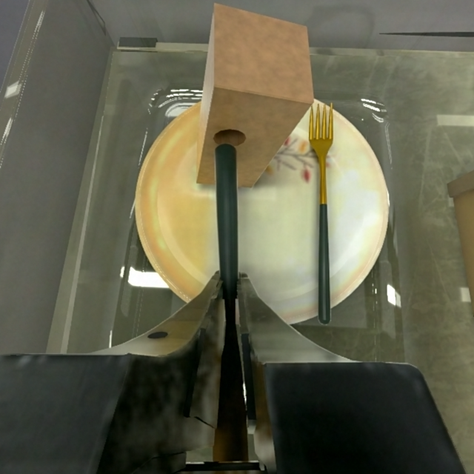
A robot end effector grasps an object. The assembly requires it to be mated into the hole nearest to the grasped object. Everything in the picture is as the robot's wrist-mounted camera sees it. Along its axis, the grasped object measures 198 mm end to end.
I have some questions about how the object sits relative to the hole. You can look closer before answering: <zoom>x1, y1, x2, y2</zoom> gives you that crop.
<zoom>180, 110, 300, 230</zoom>
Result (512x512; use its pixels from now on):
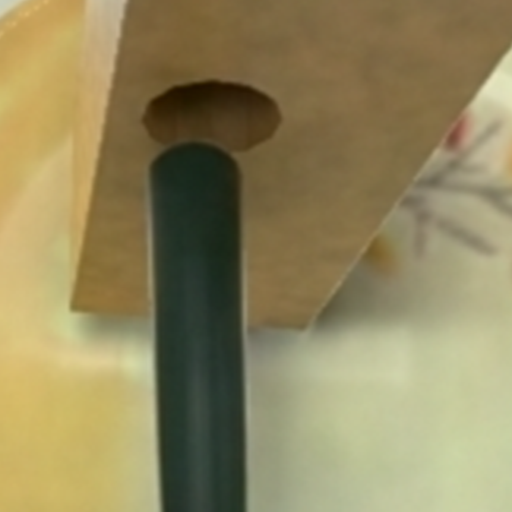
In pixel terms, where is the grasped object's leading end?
(193, 151)
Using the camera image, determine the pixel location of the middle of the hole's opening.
(212, 120)
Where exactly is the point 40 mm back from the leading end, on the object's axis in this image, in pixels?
(201, 418)
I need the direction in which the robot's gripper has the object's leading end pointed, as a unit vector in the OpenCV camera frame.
[-0.04, -0.97, 0.24]
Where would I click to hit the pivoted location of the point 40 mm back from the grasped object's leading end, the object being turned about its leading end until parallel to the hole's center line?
(195, 421)
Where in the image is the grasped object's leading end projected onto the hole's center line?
(212, 125)
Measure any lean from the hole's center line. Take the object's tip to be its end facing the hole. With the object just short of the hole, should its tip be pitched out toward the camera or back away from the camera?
Out toward the camera
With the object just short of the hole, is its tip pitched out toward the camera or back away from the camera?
Back away from the camera
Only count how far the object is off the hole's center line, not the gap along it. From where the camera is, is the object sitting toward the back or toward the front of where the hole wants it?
back
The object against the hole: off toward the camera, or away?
away
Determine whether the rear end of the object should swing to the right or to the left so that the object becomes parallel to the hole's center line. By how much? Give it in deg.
Left, 1°
